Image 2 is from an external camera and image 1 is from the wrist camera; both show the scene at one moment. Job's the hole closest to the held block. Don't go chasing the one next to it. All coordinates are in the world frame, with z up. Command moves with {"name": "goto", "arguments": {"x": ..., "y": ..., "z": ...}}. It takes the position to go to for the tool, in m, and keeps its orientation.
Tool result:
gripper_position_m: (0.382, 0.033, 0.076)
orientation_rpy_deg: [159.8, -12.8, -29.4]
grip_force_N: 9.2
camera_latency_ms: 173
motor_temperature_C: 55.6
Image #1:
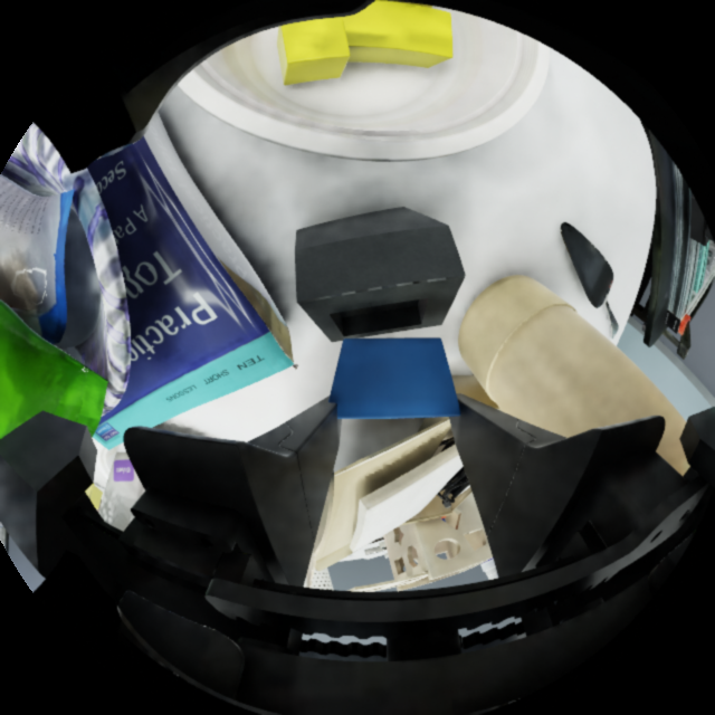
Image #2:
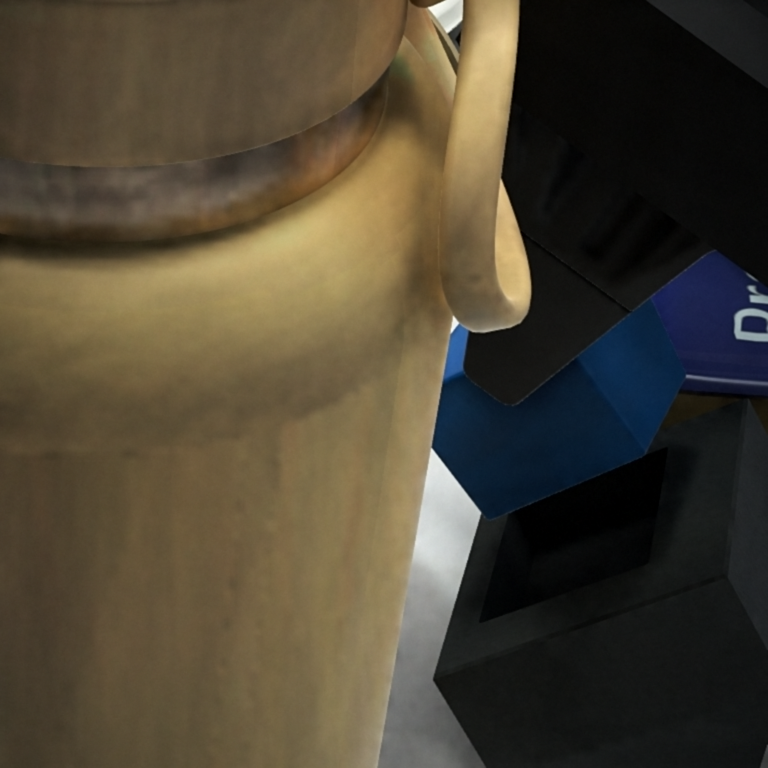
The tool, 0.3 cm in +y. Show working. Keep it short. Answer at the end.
Now at (0.382, 0.033, 0.076)
Move by (0.000, 0.003, 0.000)
x: 0.382 + 0.000 = 0.382
y: 0.033 + 0.003 = 0.036
z: 0.076 + 0.000 = 0.076
Final answer: {"name": "goto", "arguments": {"x": 0.382, "y": 0.036, "z": 0.076}}
